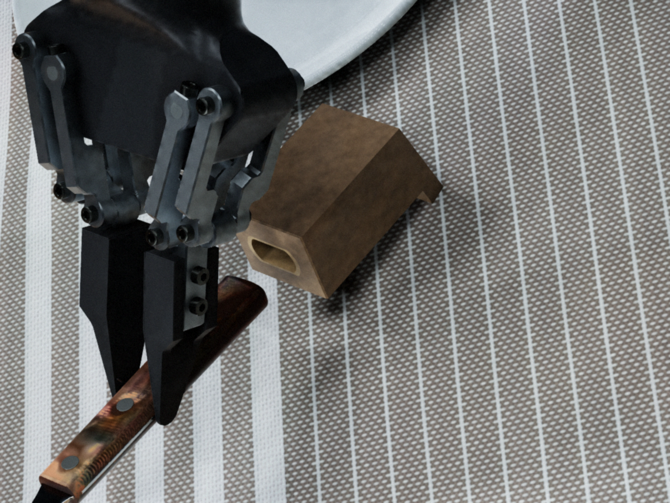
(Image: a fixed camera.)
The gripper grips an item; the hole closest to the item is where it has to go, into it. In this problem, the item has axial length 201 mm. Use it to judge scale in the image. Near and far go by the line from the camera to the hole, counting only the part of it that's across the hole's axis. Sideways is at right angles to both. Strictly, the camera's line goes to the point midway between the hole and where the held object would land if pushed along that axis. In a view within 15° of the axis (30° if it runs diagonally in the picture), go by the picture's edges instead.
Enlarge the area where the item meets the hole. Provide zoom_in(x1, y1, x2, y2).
zoom_in(160, 230, 310, 380)
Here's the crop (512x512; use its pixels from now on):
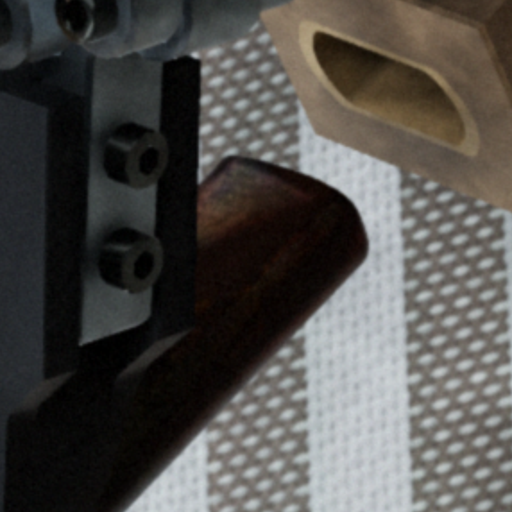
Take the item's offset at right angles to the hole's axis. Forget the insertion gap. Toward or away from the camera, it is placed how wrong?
Too far away from the camera
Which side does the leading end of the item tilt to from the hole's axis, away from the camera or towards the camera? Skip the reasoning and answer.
Away
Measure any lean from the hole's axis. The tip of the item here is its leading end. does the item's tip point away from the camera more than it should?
yes
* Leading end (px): (308, 194)
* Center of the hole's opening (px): (388, 88)
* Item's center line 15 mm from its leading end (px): (214, 294)
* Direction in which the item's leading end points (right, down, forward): [0.58, -0.63, 0.51]
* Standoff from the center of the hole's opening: 9.3 mm
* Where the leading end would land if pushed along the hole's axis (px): (367, 128)
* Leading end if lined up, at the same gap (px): (328, 154)
